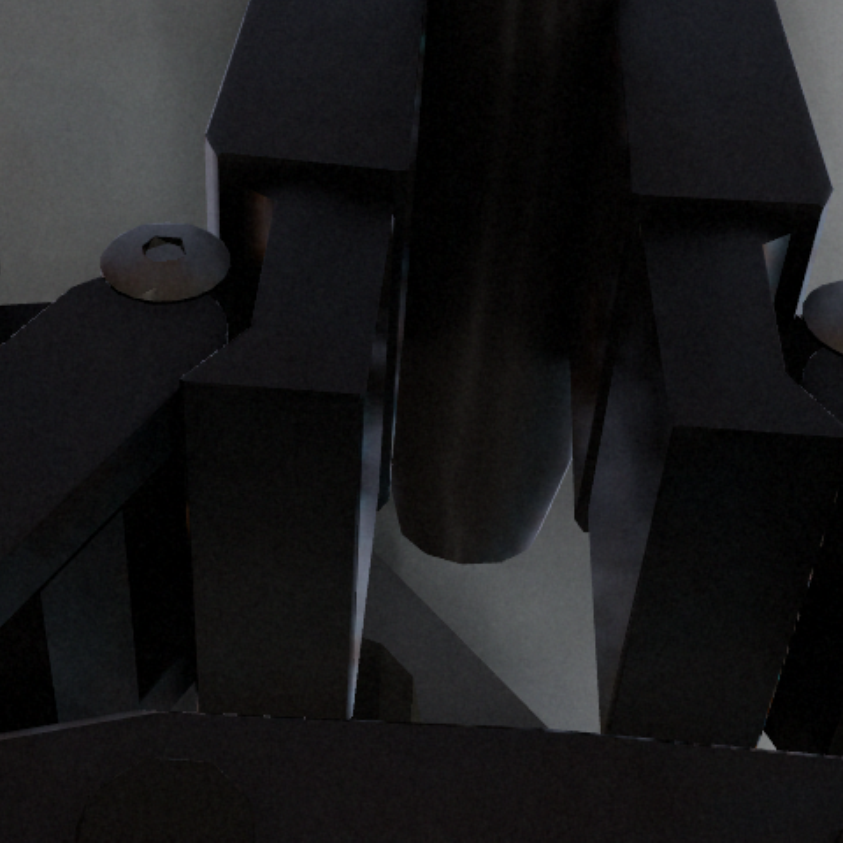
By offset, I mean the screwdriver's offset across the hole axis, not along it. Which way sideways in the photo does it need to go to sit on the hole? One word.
left
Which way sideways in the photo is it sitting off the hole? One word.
right
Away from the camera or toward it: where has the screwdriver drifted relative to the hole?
Toward it
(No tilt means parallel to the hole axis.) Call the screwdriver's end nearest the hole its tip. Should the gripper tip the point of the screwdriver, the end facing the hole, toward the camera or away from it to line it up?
Away from it
